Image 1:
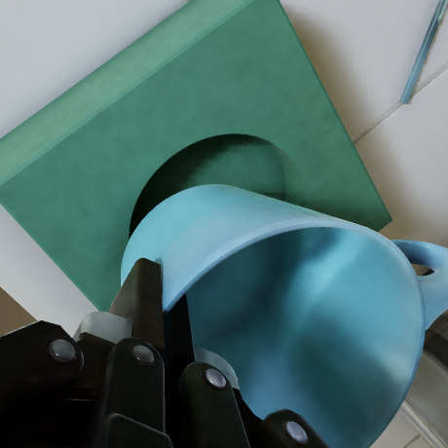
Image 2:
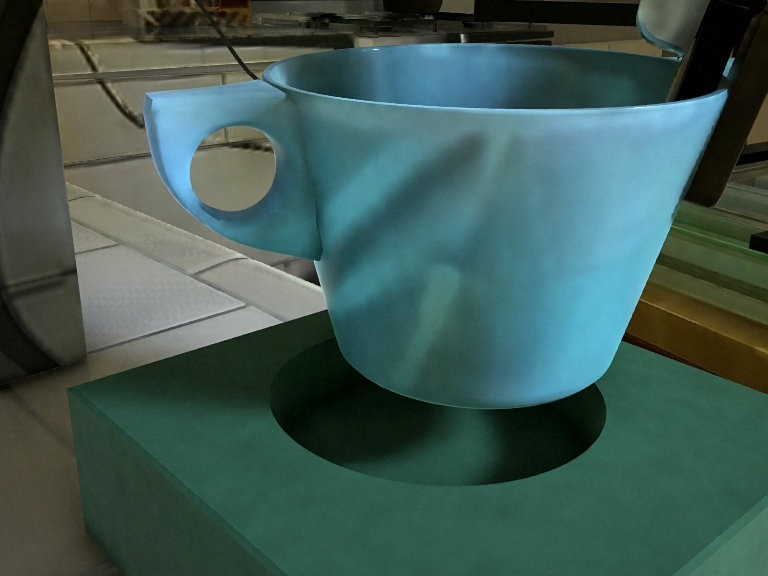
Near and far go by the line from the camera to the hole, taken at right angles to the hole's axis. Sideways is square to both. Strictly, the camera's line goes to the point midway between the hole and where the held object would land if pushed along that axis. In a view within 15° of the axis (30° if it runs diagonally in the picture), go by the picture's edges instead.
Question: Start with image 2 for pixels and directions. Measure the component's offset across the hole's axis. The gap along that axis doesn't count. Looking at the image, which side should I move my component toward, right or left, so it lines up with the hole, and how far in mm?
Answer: Left, 8 mm

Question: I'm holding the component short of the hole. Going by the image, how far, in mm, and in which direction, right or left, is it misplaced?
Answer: 8 mm, right

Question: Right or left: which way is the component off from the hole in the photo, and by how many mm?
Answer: Right, 8 mm

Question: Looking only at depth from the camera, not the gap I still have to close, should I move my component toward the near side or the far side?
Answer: Toward the near side.

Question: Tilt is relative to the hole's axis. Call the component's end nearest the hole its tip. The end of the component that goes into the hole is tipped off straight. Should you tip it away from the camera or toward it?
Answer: toward

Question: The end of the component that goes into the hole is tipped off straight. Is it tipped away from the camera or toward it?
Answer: away

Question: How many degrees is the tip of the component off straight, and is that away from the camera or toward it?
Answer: 2°, away from the camera
